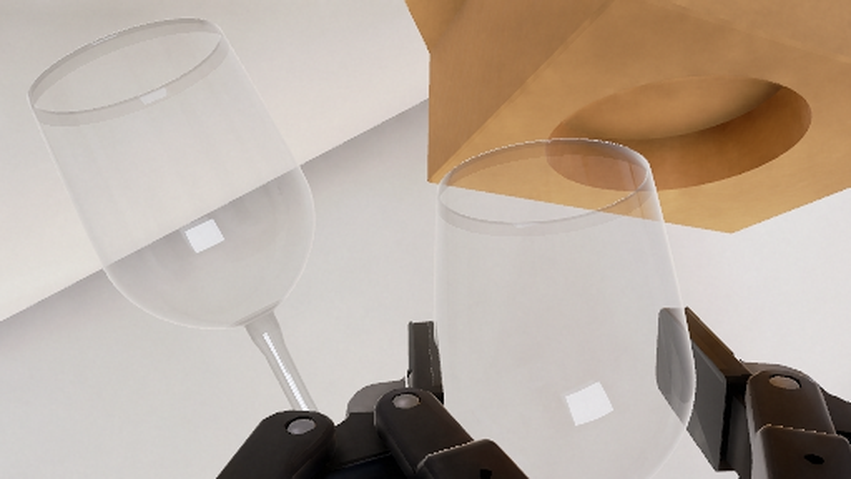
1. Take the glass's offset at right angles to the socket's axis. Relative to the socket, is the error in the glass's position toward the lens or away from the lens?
Away from the lens
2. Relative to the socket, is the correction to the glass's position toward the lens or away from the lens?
Toward the lens
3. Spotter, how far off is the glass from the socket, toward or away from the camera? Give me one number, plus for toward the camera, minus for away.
-10 mm
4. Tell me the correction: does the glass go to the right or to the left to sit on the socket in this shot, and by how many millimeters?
To the right, 30 millimeters
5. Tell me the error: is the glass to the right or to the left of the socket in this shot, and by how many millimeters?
To the left, 30 millimeters
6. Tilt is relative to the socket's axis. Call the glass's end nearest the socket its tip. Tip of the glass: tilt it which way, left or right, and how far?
3° to the right
